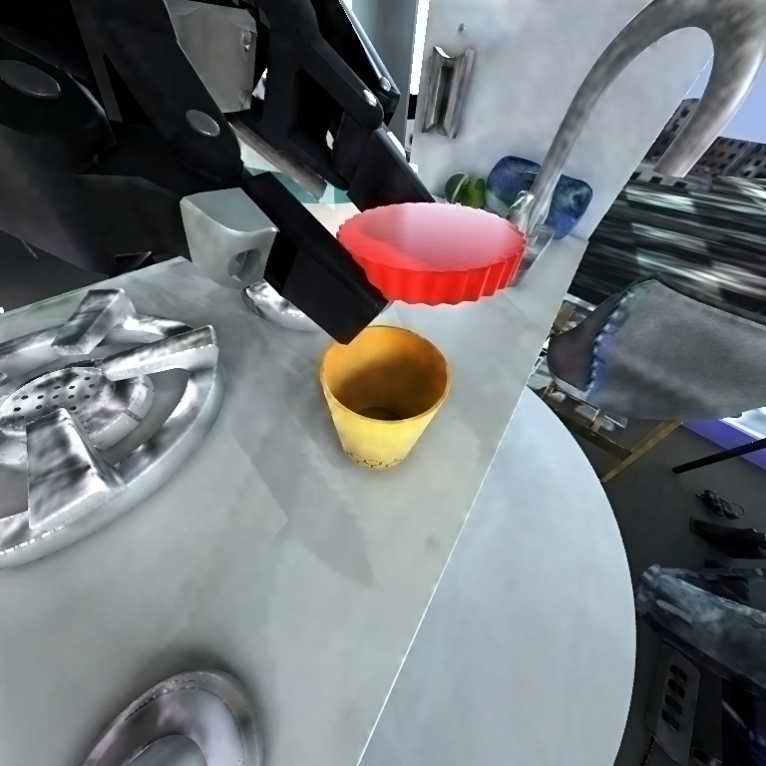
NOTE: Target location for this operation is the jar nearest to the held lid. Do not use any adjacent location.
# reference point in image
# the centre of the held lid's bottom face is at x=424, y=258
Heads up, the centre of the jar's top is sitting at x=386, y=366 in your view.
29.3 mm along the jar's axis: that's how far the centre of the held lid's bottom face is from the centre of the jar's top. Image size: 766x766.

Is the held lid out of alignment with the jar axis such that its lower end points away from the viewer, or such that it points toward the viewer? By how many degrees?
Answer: toward, 1°
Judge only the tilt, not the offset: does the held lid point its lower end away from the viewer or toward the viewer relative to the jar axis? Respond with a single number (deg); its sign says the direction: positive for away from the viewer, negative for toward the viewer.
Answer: -1
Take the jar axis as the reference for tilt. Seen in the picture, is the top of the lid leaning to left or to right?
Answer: left
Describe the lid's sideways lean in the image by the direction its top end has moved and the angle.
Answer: Left, 5°
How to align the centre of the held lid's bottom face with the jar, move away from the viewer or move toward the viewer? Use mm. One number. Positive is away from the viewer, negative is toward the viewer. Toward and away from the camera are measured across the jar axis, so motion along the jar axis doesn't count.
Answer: -18.3
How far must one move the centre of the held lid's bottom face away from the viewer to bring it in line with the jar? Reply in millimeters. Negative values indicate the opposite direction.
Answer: -18.3
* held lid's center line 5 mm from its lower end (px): x=427, y=240
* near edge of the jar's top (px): x=374, y=423
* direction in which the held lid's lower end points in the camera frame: [0.01, 0.64, 0.77]
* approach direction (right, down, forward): [-0.07, 0.61, 0.79]
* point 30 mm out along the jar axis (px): x=396, y=285
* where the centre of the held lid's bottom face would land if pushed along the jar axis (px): x=409, y=334
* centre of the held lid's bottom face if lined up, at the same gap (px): x=396, y=288
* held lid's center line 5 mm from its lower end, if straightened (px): x=428, y=240
